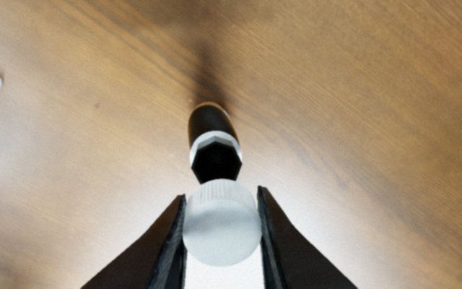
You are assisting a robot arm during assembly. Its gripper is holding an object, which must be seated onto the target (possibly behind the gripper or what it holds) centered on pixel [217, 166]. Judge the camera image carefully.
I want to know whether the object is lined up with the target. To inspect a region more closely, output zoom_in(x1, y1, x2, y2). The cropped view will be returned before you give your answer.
zoom_in(160, 100, 310, 250)
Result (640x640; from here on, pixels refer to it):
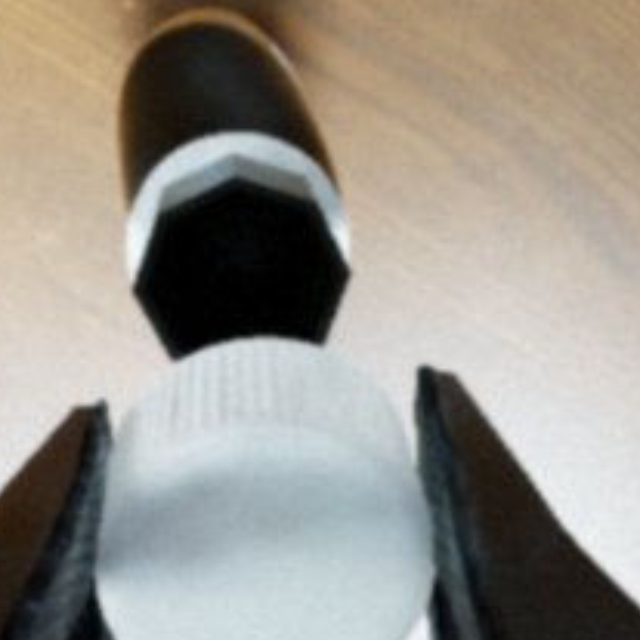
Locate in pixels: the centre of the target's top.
[243, 282]
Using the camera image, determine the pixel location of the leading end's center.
[261, 475]
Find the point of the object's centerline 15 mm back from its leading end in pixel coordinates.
[268, 569]
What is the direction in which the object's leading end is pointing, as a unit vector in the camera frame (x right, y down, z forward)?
[-0.08, -0.27, 0.96]
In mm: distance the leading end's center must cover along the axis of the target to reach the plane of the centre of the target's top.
18.1 mm
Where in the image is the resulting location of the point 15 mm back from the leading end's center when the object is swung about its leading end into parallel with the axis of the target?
[269, 563]
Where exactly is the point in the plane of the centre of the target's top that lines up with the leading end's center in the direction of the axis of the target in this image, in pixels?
[253, 397]
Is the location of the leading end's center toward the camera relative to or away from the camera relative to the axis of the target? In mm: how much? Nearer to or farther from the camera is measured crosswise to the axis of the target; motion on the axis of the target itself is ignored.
Away, 14.5 mm
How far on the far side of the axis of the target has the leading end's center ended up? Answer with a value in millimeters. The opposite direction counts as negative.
14.5
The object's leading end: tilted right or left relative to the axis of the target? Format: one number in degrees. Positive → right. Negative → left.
1
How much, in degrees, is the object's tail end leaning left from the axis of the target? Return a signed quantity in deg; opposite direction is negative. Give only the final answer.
1
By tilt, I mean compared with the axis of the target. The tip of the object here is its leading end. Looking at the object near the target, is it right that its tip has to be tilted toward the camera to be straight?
No
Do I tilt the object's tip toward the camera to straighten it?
No.
